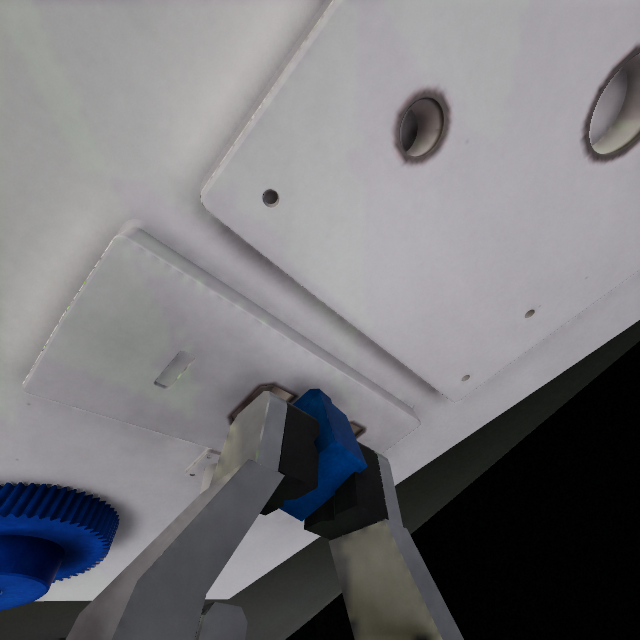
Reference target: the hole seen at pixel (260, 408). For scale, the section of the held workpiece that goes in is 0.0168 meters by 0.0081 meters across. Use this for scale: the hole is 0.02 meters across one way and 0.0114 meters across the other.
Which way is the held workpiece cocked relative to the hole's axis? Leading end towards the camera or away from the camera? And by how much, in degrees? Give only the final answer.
away, 12.5°
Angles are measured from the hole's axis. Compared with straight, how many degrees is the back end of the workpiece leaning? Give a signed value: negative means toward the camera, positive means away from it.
-12.5°
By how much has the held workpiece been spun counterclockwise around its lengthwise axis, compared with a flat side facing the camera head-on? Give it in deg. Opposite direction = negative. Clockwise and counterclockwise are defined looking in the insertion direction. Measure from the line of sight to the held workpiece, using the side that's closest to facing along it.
33.5
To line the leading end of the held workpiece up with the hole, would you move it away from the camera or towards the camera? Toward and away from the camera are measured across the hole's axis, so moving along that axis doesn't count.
away
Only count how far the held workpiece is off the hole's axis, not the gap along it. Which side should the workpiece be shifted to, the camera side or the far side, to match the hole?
The far side, 1.0 mm.
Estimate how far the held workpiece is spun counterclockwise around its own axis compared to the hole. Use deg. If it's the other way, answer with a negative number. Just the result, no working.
-7.1
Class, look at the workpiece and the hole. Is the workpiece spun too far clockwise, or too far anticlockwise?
clockwise
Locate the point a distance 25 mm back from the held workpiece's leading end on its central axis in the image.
(317,479)
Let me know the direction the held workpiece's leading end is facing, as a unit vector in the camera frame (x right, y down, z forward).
[-0.19, -0.33, 0.93]
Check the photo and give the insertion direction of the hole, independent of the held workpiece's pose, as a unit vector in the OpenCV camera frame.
[-0.20, -0.52, 0.83]
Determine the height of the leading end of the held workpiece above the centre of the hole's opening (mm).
3.6 mm
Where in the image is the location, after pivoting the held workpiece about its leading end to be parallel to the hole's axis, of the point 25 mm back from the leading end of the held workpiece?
(319,493)
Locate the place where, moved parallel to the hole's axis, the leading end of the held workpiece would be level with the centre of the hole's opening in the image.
(301,399)
